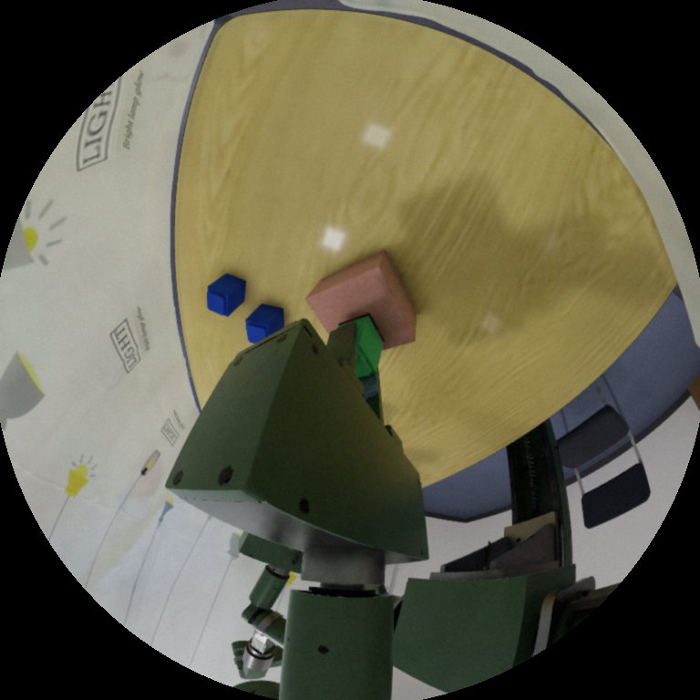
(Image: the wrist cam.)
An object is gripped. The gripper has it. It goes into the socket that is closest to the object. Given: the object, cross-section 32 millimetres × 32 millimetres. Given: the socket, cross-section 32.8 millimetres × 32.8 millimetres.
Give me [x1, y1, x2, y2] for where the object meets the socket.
[320, 280, 420, 380]
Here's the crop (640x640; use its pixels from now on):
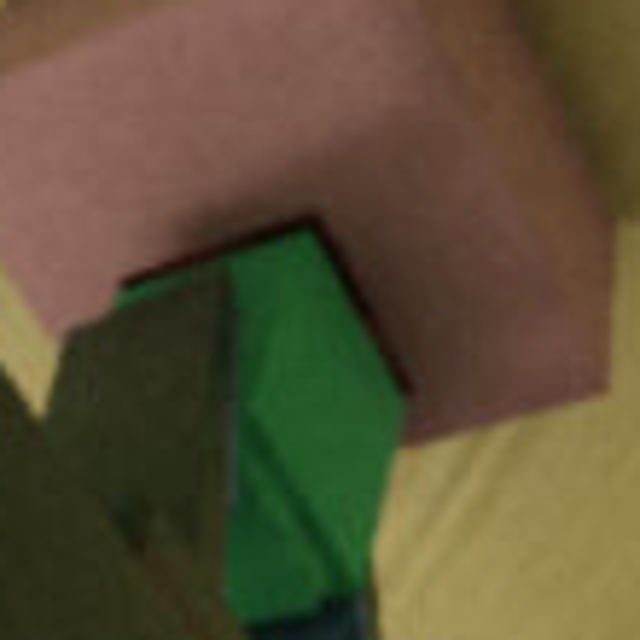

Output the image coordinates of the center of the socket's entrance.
[266, 336]

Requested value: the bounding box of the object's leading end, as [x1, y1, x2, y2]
[116, 228, 407, 453]

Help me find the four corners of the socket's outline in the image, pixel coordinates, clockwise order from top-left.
[116, 280], [315, 209], [416, 392], [223, 448]

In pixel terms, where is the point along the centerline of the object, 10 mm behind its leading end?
[247, 390]

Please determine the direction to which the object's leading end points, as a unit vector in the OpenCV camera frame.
[0.25, -0.64, 0.72]

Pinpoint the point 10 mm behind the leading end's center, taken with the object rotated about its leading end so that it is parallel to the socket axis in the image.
[247, 389]

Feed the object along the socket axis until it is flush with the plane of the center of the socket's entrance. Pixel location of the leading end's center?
[263, 345]

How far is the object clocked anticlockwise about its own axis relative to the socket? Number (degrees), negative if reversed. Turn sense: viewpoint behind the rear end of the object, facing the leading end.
-1

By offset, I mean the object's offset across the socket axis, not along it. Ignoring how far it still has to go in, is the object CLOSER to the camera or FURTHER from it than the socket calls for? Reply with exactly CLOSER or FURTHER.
FURTHER

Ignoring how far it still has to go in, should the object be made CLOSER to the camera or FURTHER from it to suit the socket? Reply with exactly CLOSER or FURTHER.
CLOSER
